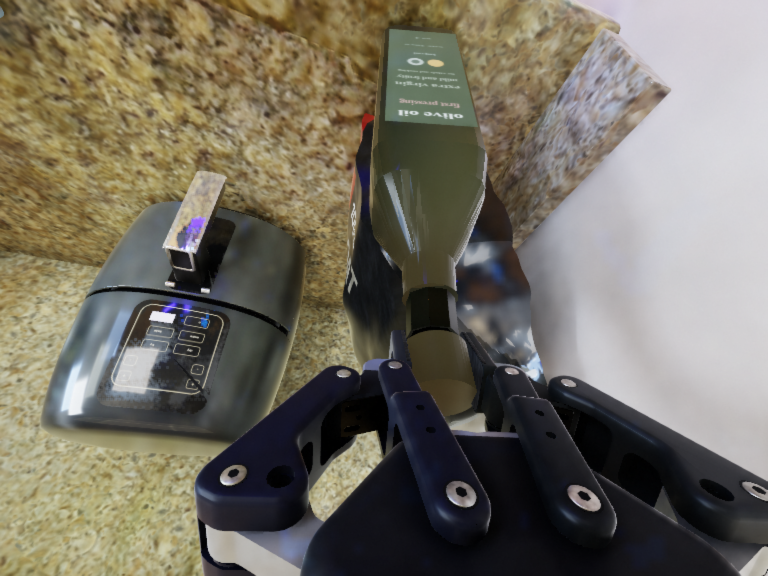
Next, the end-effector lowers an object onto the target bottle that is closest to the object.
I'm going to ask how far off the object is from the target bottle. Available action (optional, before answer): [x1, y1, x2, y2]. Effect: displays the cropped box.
[370, 310, 500, 440]
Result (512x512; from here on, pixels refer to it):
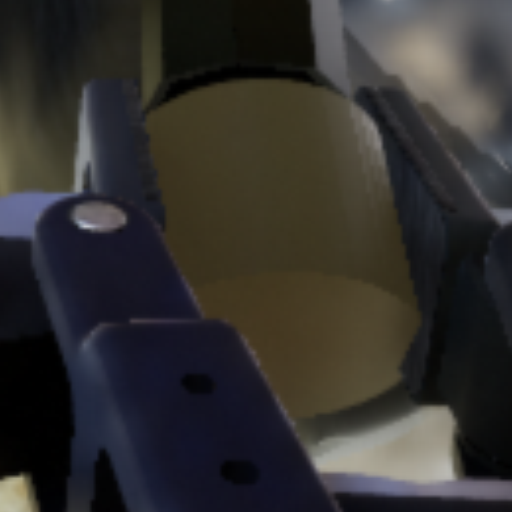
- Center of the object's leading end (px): (249, 159)
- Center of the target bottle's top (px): (245, 106)
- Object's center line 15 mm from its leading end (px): (263, 266)
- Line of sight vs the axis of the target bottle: 64°
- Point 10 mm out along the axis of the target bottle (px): (250, 179)
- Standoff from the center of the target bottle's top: 0.009 m
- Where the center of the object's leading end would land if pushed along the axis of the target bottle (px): (245, 93)
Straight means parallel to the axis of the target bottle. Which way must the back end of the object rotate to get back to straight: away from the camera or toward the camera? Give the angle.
Away from the camera, 13°
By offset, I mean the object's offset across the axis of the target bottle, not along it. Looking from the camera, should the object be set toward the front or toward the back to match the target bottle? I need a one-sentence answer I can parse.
It should be set toward the back.
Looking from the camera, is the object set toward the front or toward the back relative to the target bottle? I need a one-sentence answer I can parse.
It is set toward the front.
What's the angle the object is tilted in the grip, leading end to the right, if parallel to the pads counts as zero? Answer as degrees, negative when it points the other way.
0
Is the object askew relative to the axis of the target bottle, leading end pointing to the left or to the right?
Left
